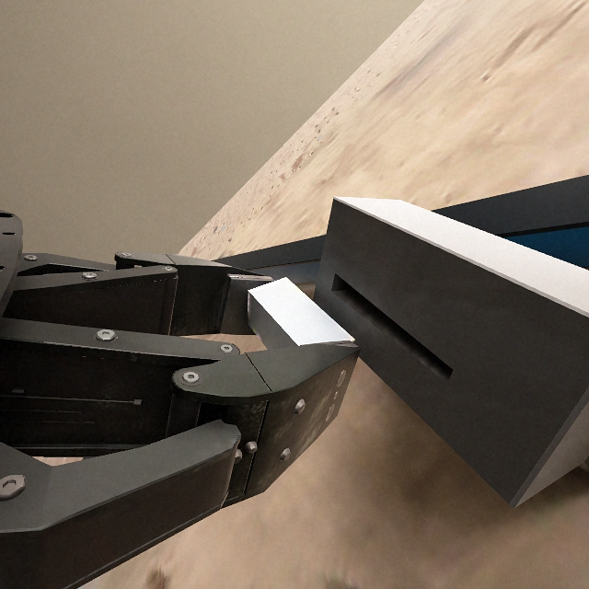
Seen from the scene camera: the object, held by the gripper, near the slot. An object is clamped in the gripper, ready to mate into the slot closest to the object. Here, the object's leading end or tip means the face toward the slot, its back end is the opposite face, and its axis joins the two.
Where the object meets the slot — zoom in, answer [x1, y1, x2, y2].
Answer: [200, 120, 560, 480]
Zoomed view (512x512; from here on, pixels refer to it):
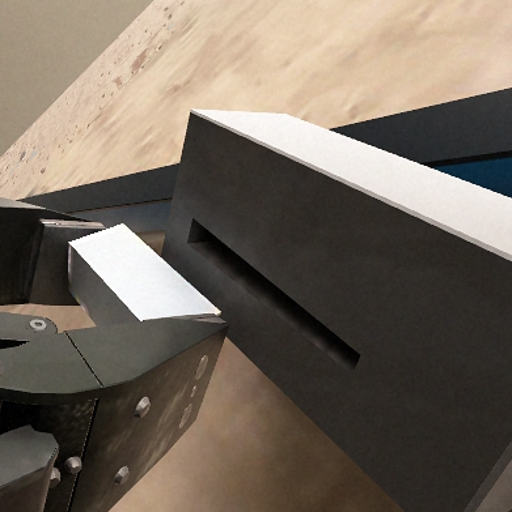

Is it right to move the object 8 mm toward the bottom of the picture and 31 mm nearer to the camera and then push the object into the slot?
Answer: Not yet. Tilt the object's back end 9 degrees toward the top of the picture and 3 degrees nearer to the camera, pivoting on its leading end. Then make that move, and guide it straight in.
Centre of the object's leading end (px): [166, 263]
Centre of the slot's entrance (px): [258, 282]
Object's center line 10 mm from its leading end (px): [133, 273]
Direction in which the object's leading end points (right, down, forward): [0.87, -0.25, 0.44]
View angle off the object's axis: 61 degrees
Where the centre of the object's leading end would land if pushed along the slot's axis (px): [175, 262]
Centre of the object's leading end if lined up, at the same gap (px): [247, 284]
